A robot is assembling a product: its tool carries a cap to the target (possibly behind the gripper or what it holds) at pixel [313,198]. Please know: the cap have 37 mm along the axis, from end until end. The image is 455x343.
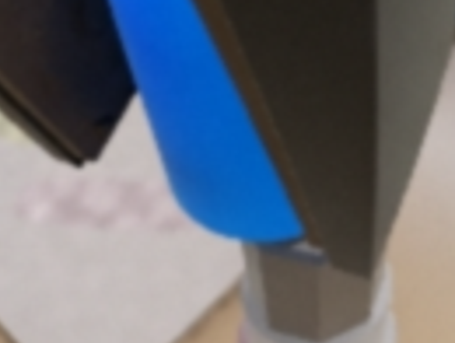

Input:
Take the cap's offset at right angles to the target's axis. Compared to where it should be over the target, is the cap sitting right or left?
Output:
left
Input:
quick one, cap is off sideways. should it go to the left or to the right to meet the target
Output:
to the right
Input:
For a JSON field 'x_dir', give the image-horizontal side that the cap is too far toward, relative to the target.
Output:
left
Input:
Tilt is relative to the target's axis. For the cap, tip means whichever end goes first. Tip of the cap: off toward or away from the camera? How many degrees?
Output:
Away, 4°
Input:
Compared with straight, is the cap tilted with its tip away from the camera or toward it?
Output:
It's tilted with its tip away from the camera.
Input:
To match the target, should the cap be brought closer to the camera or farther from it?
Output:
Closer
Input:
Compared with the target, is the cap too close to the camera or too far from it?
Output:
Too far
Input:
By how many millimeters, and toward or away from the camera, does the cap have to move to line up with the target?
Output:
3 mm toward the camera.
